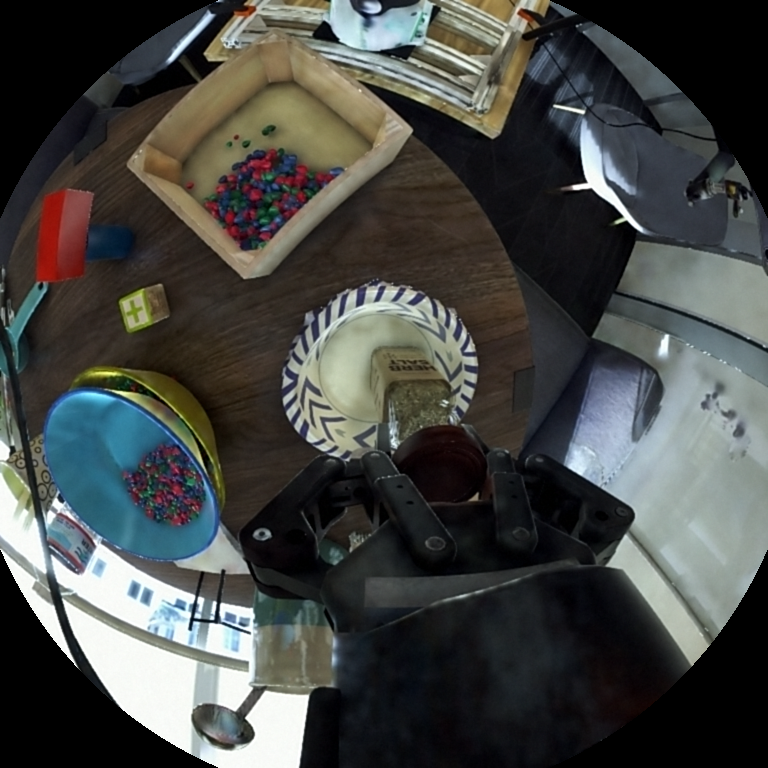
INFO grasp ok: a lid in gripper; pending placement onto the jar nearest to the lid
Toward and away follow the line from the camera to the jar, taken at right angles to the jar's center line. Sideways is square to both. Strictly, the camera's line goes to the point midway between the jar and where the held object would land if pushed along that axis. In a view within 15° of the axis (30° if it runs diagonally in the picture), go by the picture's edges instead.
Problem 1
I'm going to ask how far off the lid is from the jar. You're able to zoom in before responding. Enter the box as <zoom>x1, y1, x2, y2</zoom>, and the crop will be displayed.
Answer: <zoom>360, 330, 510, 480</zoom>
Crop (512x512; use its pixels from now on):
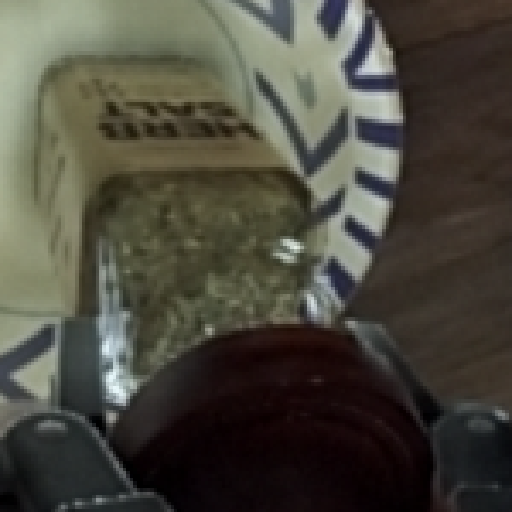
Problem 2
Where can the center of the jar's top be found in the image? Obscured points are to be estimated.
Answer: [245, 377]
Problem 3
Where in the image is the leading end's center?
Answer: [261, 453]
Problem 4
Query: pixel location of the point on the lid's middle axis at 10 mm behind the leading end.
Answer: [274, 502]
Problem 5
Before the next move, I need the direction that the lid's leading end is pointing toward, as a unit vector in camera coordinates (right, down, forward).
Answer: [-0.02, -0.42, 0.91]
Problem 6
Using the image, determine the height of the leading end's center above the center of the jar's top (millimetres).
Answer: 24.3 mm
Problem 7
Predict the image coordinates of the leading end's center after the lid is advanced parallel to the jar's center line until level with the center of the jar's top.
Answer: [213, 355]
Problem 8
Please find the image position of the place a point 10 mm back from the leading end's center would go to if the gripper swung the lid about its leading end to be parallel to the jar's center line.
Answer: [285, 500]
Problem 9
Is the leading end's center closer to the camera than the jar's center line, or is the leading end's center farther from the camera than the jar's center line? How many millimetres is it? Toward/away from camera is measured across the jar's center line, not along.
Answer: Closer, 7.0 mm
